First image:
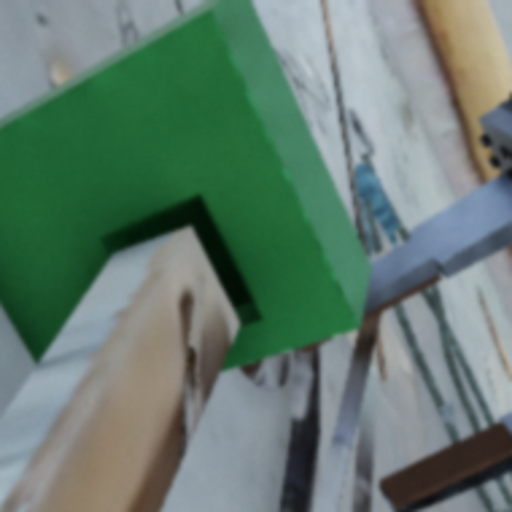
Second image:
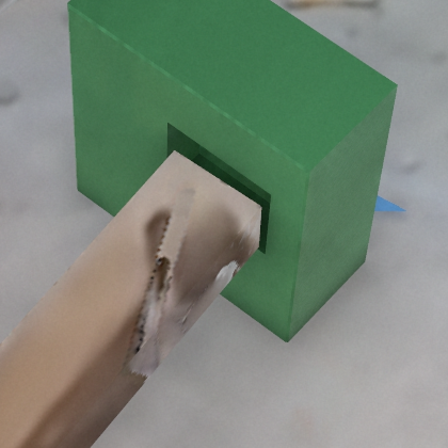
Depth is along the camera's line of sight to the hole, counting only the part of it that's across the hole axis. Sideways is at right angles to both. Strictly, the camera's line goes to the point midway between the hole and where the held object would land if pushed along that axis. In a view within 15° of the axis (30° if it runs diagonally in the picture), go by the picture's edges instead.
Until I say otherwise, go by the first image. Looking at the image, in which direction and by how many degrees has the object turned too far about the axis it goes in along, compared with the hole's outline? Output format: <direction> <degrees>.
clockwise 1.9
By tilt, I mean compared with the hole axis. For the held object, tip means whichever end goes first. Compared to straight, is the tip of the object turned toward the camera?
Yes
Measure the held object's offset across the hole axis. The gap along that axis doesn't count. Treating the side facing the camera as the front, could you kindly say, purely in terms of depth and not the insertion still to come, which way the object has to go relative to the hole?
Toward the front
